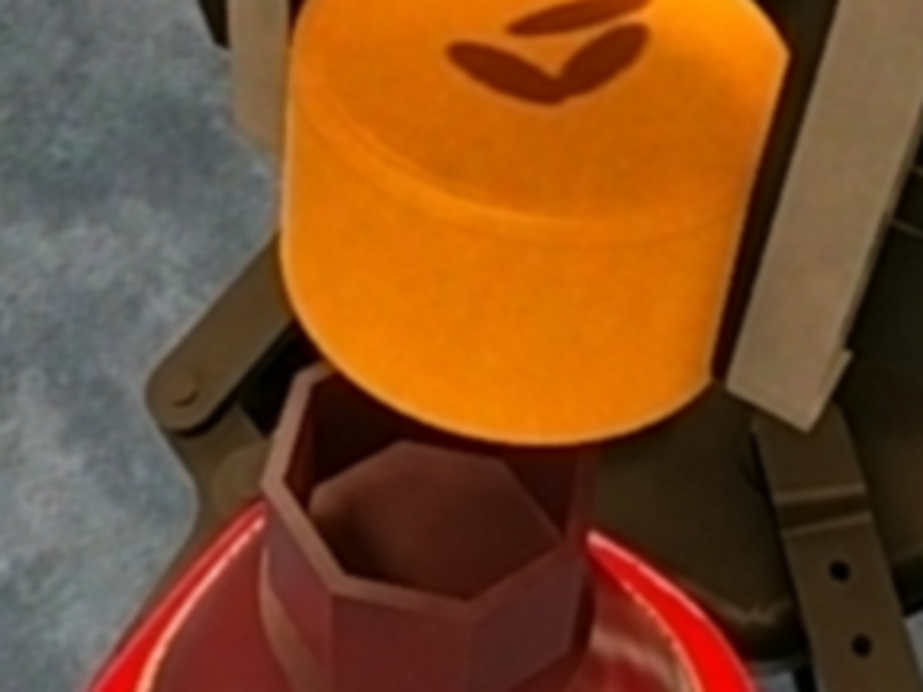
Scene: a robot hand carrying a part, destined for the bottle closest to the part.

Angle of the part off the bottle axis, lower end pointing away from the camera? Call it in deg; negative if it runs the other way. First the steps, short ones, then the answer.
If it were straight, the part would be seen about 41° from end-on
It's seen about 44° from end-on
Its top leans 44 - 41 = 3° away from the camera, so its lower end points towards the camera
Answer: -3
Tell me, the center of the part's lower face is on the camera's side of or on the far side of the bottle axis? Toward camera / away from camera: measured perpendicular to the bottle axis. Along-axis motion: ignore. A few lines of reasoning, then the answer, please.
Lower end at (511, 255), bottle at (434, 458)
Gap along the axis ≈ 18.7 mm
Pushed straight on, it lands at (494, 423)
Its miss has a component of 41.9 px away from the camera
Scale that way ≈ 11.74 px/mm
Offset = 41.9 / 11.74 = 3.6 mm
Answer: Far side
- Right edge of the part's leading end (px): (744, 283)
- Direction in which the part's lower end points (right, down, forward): [-0.05, 0.80, 0.60]
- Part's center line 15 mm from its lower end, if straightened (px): (528, 87)
